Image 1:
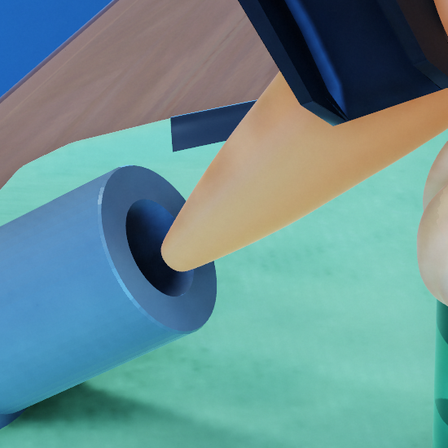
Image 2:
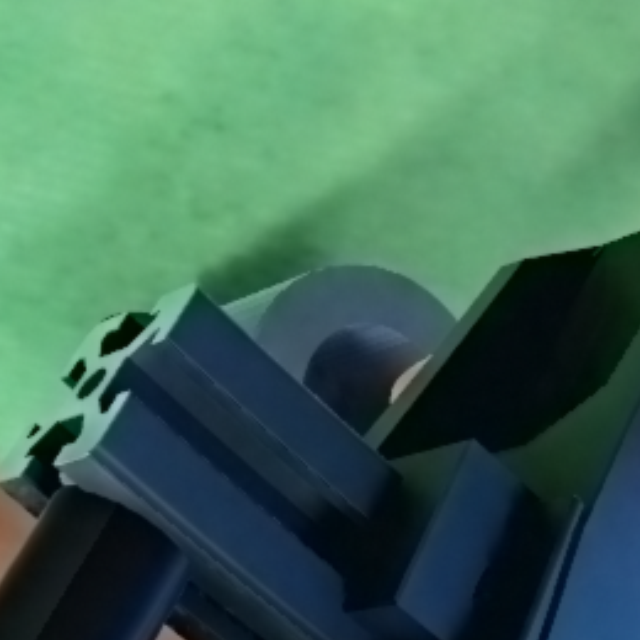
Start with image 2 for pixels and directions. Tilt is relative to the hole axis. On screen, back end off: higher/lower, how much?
Lower, 8°
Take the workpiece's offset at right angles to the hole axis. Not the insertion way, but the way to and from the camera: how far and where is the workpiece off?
3.3 mm too far from the camera
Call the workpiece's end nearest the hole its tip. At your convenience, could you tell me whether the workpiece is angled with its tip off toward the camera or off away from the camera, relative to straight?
Away
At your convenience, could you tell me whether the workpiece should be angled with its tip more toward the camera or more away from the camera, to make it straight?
Toward
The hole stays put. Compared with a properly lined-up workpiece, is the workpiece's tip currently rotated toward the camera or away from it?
The tip is rotated 10° away from the camera.
